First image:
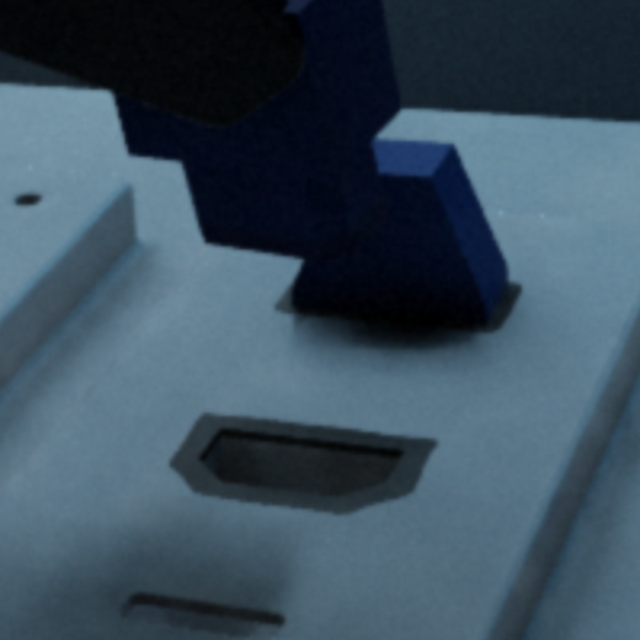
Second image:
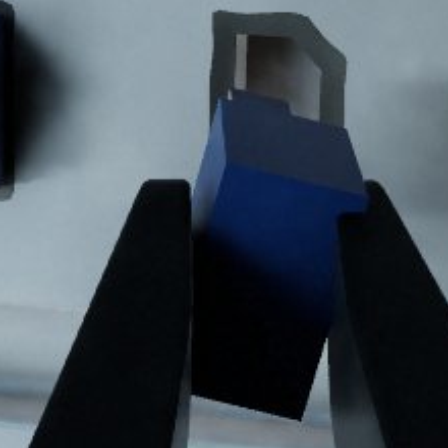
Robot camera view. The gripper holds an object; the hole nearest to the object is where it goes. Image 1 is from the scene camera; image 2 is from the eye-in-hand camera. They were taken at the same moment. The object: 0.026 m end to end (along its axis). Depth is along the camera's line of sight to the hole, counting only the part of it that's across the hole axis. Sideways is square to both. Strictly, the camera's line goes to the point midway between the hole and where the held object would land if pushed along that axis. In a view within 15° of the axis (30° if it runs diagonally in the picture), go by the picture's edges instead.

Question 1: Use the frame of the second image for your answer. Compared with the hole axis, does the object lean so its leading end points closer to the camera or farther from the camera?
closer
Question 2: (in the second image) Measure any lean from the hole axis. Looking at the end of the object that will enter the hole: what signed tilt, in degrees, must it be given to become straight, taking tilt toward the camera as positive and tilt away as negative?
-2°
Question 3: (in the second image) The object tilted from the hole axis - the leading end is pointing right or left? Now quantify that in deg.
11° left
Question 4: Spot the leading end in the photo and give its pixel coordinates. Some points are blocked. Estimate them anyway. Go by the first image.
[286, 229]
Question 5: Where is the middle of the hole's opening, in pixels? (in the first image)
[296, 463]
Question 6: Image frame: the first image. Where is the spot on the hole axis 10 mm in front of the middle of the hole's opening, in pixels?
[291, 369]
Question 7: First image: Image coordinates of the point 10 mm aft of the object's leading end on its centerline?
[265, 133]
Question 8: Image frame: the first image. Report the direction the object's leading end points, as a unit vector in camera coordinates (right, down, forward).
[0.25, 0.79, 0.56]
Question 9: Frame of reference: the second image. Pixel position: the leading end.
[247, 173]
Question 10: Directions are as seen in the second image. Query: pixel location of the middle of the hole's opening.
[275, 114]
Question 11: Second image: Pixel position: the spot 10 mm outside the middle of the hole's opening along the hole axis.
[265, 137]
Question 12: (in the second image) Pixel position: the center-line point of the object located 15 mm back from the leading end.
[253, 237]
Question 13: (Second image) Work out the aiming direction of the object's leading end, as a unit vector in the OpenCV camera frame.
[0.00, -0.26, 0.97]
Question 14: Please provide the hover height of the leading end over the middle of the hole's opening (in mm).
24.1
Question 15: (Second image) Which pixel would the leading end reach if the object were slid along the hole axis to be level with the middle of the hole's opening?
[274, 114]
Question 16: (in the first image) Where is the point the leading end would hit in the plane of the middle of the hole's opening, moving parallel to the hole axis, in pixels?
[296, 462]
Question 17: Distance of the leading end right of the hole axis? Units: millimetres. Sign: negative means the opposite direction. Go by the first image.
0.1
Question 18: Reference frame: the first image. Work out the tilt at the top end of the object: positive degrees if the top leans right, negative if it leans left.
-8°
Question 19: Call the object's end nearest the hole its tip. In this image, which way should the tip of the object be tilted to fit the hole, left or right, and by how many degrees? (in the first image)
Left, 8 degrees
